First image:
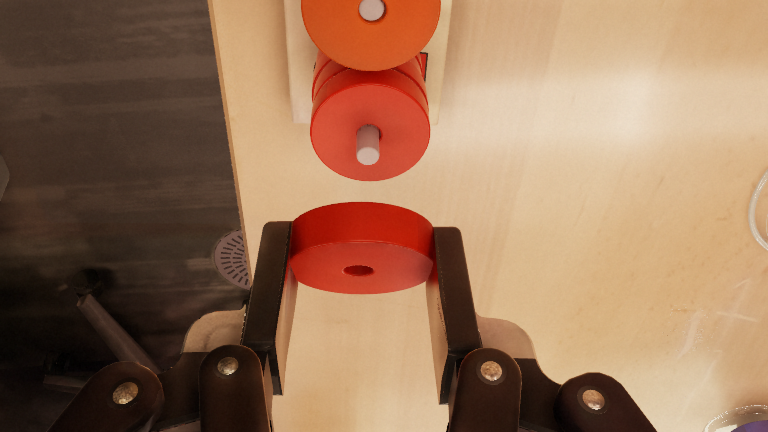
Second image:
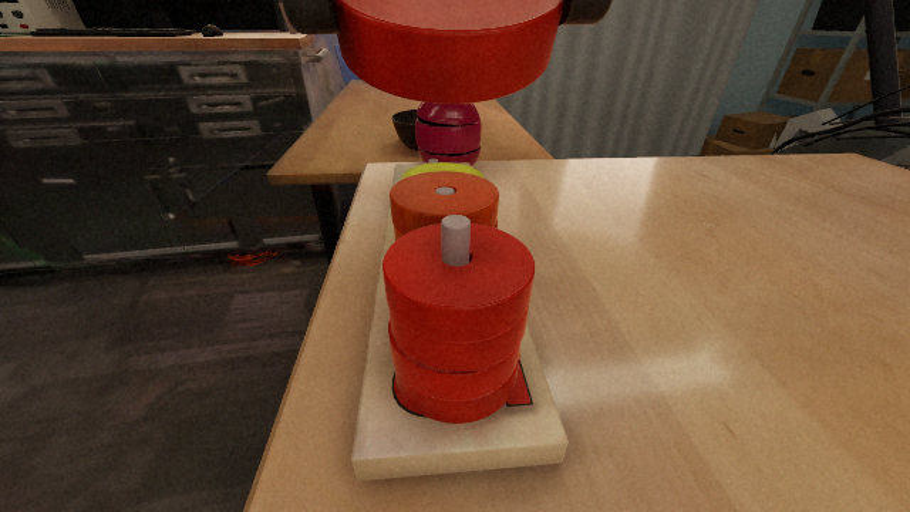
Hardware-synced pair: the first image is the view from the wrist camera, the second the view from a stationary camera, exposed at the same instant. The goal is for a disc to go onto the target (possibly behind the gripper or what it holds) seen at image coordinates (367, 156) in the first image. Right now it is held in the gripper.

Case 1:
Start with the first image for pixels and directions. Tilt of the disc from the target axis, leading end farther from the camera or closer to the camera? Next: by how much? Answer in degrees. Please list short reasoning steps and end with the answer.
Leading end at (361, 233)
10 mm back along its center line: (361, 270)
If it were straight, that would be at (361, 262)
The difference has a component of 10.3 px farther from the camera
At about 2.78 px/mm, that's 10.3 / 2.78 = 3.7 mm
Its back end leans asin(3.7 / 10) = 22° that way, so its leading end points closer to the camera
Answer: Closer, 22 degrees
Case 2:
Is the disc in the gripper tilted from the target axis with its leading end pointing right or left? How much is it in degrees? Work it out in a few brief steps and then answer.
Leading end at (361, 233)
10 mm back along its center line: (361, 270)
If it were straight, that would be at (361, 262)
The difference has a component of 0.5 px left
At about 4.08 px/mm, that's 0.5 / 4.08 = 0.1 mm
Its back end leans asin(0.1 / 10) = 1° that way, so its leading end points right
Answer: Right, 1 degree
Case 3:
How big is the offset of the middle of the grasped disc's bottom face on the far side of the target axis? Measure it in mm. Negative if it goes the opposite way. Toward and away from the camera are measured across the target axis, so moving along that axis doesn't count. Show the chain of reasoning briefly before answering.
The first image: leading end at (361, 233), target at (367, 156)
The second image: leading end at (446, 45), target at (455, 220)
Let g be the gap along the axis, d the offset away from the first image's camera, and s the offset to the right in the first image
s ≈ -1.8 mm
In the first image it looks 19.4 mm out along the axis: 0.61 g + 0.79 d + 0.01 s = 19.4
In the second image it looks 31.2 mm out along the axis: 0.88 g - 0.47 d + 0.06 s = 31.2
Solving: g = 34.5 mm, d = -2.0 mm
Answer: -2.0
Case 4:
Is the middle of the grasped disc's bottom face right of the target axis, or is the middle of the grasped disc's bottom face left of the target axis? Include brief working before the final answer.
Leading end at (361, 233), target at (367, 156)
Gap along the axis ≈ 34.4 mm
Pushed straight on, it lands at (361, 151)
Its miss has a component of 6.2 px left
Scale that way ≈ 3.41 px/mm
Offset = 6.2 / 3.41 = 1.8 mm
Answer: Left
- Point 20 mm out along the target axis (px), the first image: (368, 201)
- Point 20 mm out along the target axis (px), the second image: (456, 130)
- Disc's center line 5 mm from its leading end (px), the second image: (447, 14)
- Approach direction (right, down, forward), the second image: [-0.01, 0.83, 0.55]
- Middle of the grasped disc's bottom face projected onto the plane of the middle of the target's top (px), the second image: (447, 216)
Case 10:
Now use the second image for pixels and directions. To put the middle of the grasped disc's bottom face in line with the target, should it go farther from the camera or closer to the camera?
Closer
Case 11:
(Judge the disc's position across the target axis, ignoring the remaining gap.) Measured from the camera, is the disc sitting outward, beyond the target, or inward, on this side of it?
Outward
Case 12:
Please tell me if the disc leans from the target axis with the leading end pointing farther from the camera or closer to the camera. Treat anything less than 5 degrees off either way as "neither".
Farther
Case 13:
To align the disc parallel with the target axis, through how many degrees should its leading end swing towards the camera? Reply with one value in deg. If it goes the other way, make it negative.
22
